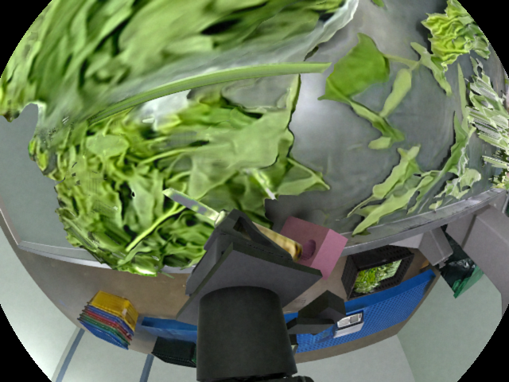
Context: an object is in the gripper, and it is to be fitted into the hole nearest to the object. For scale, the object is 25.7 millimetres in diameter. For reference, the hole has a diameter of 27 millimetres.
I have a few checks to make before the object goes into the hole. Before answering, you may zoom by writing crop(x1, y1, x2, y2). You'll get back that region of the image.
crop(230, 200, 340, 310)
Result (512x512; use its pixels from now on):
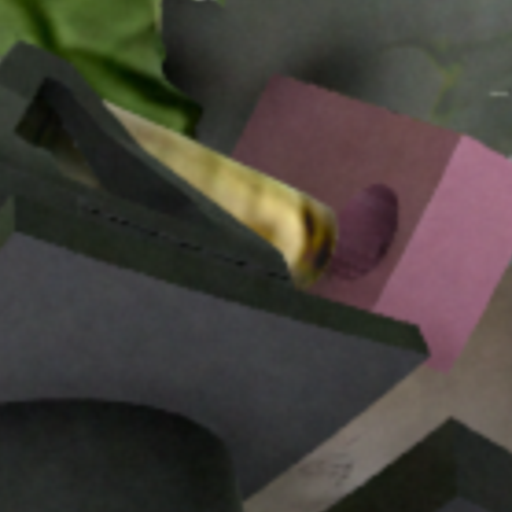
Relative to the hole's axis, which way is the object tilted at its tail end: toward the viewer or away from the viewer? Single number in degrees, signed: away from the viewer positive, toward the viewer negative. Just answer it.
1
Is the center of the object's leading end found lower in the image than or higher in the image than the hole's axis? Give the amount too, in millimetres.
10.1 mm lower
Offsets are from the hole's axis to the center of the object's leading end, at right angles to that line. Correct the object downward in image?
No
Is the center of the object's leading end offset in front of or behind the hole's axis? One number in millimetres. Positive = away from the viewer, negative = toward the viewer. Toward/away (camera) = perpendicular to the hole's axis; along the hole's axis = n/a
4.5
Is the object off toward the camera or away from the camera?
away from the camera
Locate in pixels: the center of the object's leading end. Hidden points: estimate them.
[312, 252]
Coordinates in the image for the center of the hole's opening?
[362, 232]
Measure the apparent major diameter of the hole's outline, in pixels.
106
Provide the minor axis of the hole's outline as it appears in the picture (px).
59
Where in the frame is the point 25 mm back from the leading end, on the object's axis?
[232, 217]
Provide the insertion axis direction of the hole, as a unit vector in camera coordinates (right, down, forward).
[0.85, 0.48, 0.21]
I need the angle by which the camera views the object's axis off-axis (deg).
59
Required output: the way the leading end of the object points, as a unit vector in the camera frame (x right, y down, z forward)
[0.87, 0.46, 0.19]
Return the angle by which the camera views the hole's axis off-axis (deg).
56
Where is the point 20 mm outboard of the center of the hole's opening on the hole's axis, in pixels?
[302, 204]
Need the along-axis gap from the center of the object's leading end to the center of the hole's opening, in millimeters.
8.4
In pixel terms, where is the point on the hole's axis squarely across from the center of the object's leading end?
[338, 220]
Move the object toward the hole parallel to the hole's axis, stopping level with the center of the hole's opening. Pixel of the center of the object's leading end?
[336, 263]
